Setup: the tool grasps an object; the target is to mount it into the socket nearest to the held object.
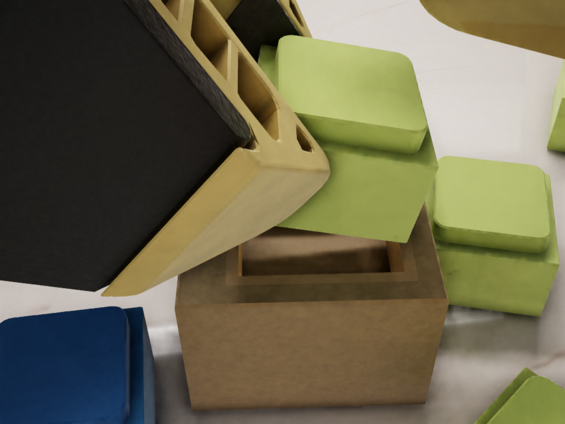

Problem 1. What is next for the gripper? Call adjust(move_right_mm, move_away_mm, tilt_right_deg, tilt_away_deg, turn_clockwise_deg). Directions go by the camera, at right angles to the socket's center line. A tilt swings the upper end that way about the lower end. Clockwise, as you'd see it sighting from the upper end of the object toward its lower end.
adjust(-0.7, -1.8, -11, -2, -1)
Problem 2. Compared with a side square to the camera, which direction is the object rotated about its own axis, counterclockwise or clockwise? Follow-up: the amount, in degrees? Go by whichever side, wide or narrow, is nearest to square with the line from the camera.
12.9° counterclockwise
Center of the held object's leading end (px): [321, 178]
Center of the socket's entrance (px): [316, 215]
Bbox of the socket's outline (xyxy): [237, 163, 404, 276]
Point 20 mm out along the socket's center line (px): [319, 140]
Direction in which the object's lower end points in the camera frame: [-0.18, 0.72, 0.67]
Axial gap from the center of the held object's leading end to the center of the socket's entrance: 8.8 mm
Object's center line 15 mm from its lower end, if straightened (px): [323, 118]
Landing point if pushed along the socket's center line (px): [320, 209]
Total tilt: 11.1°
